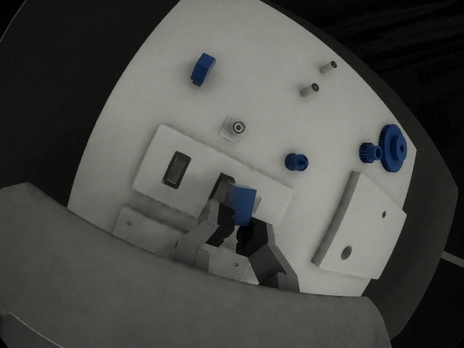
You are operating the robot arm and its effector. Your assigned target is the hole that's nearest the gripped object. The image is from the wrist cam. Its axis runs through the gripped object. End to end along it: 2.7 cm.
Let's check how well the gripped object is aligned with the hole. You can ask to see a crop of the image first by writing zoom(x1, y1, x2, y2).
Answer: zoom(180, 150, 280, 250)
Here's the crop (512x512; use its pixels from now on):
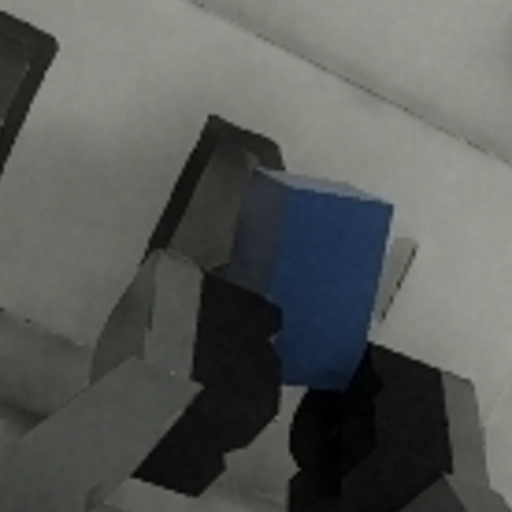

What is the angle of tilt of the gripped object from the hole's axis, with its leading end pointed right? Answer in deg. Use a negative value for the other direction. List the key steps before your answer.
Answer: Leading end at (262, 244)
20 mm back along its center line: (305, 279)
If it were straight, that would be at (303, 279)
The difference has a component of 2.5 px right
At about 8.59 px/mm, that's 2.5 / 8.59 = 0.3 mm
Its tail end leans asin(0.3 / 20) = 1° that way, so its leading end points left
Answer: -1

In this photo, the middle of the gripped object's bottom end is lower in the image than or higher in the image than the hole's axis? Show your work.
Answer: Leading end at (262, 244), hole at (222, 212)
Gap along the axis ≈ 11.1 mm
Pushed straight in, it lands at (244, 229)
Its miss has a component of 17.8 px down in the image
Scale that way ≈ 6.95 px/mm
Offset = 17.8 / 6.95 = 2.6 mm
Answer: lower

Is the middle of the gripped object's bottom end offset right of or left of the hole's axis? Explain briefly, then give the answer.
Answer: Leading end at (262, 244), hole at (222, 212)
Gap along the axis ≈ 11.1 mm
Pushed straight in, it lands at (244, 229)
Its miss has a component of 22.2 px right
Scale that way ≈ 6.93 px/mm
Offset = 22.2 / 6.93 = 3.2 mm
Answer: right
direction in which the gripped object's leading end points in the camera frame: [-0.25, -0.08, 0.97]
